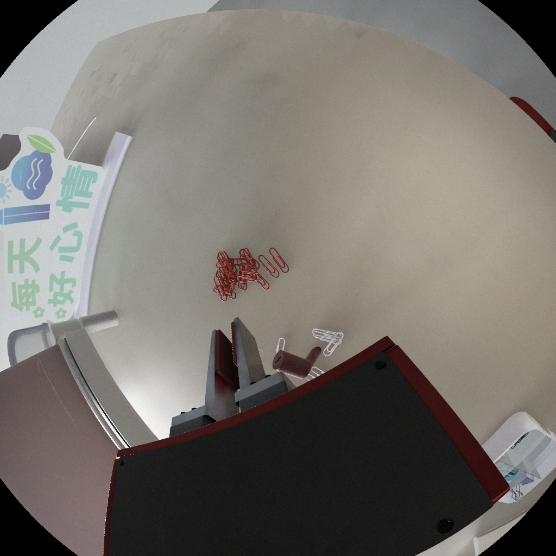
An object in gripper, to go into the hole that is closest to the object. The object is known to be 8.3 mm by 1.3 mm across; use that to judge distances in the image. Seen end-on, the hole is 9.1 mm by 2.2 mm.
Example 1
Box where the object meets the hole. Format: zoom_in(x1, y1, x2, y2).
zoom_in(220, 330, 320, 430)
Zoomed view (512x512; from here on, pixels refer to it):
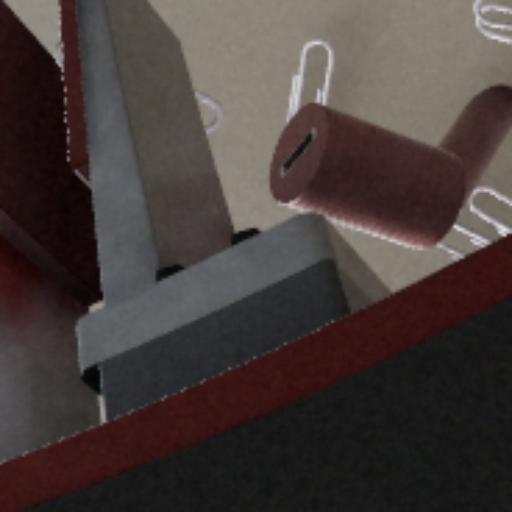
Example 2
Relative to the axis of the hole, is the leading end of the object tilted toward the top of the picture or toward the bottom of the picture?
down
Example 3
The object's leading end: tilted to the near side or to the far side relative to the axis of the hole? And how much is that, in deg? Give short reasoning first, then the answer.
Leading end at (219,125)
30 mm back along its center line: (56,46)
If it were straight, that would be at (45,55)
The difference has a component of 5.1 px to the near side
At about 1.56 px/mm, that's 5.1 / 1.56 = 3.3 mm
Its tail end leans asin(3.3 / 30) = 6° that way, so its leading end points to the far side
Answer: far side, 6°
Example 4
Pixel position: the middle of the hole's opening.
(297,152)
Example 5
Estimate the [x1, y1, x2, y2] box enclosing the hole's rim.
[282, 132, 312, 173]
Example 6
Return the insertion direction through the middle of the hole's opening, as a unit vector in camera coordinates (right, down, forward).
[0.84, 0.44, 0.30]
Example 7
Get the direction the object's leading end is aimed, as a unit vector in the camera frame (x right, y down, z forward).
[0.77, 0.51, 0.38]
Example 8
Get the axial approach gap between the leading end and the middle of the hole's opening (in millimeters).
14.3 mm
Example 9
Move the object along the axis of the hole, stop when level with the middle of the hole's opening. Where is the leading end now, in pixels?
(296,154)
